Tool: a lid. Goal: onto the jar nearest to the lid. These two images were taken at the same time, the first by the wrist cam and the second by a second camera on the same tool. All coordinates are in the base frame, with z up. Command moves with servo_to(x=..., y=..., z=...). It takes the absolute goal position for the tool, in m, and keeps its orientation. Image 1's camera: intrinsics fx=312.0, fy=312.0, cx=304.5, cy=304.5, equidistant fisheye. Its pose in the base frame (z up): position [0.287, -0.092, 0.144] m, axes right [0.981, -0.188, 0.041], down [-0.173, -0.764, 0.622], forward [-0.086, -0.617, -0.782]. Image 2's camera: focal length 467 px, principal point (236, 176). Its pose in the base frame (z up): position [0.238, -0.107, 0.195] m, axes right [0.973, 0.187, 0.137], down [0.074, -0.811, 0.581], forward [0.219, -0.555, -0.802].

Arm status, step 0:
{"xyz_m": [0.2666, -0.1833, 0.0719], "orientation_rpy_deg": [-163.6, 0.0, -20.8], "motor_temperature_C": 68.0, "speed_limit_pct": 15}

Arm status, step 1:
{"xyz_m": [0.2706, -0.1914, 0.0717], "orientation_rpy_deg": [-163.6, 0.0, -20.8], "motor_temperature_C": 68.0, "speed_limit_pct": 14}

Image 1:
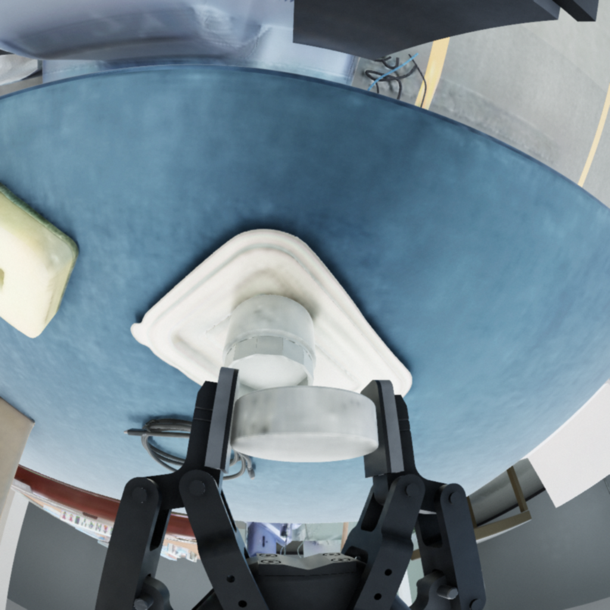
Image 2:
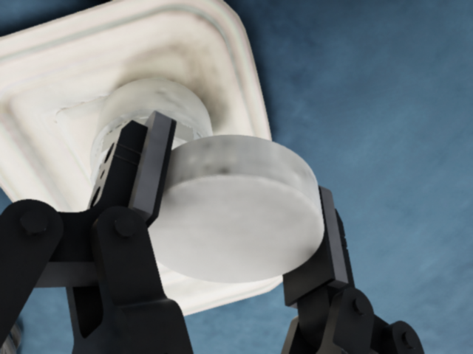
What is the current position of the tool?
[0.2706, -0.1914, 0.0717]
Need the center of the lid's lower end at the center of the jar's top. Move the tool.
servo_to(x=0.2483, y=-0.2137, z=0.0387)
